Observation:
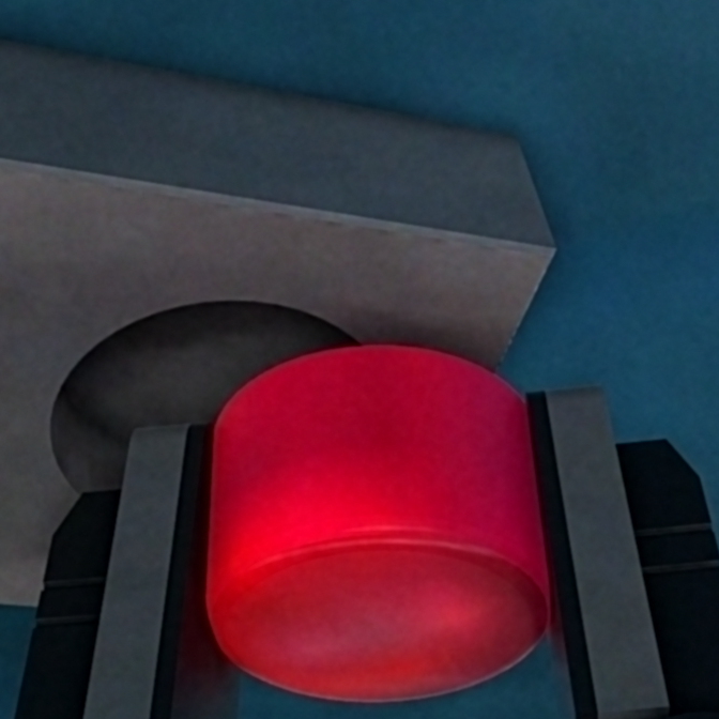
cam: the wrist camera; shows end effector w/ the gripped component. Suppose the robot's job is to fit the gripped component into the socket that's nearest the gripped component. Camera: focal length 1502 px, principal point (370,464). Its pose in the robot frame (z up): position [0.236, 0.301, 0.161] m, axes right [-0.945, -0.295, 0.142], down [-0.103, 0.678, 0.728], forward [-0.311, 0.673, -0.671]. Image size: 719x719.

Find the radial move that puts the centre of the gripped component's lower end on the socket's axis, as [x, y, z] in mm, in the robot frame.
[13.0, 4.2, 0.0]
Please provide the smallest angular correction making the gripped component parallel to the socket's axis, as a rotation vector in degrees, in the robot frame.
[9, -4, 0]
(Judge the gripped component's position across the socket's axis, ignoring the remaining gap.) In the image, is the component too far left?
No
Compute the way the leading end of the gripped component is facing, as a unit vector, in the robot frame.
[-0.08, -0.16, -0.98]
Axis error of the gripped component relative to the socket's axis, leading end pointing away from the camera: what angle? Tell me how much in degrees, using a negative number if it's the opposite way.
-7
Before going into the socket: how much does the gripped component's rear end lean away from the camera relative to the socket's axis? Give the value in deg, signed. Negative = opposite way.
7
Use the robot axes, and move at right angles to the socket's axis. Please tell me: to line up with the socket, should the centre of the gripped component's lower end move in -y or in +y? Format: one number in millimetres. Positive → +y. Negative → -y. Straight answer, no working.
4.2
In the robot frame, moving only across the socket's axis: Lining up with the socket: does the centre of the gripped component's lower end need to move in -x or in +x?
+x
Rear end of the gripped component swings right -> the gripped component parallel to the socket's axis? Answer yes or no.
Yes
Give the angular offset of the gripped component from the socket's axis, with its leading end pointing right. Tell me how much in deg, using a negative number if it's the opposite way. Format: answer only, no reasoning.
7
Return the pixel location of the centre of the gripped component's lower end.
(374,449)
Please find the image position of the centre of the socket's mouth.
(223,430)
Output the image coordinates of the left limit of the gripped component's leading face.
(214,456)
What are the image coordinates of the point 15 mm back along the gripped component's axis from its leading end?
(378,589)
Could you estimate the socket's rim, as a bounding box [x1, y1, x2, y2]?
[49, 300, 391, 540]
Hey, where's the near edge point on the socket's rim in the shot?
(197,302)
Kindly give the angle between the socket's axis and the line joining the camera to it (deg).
46 degrees
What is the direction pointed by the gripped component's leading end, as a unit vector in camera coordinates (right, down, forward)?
[-0.02, -0.82, 0.58]
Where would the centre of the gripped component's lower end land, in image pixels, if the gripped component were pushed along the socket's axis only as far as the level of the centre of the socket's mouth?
(367,414)
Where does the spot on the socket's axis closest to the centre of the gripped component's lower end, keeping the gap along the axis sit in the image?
(227,465)
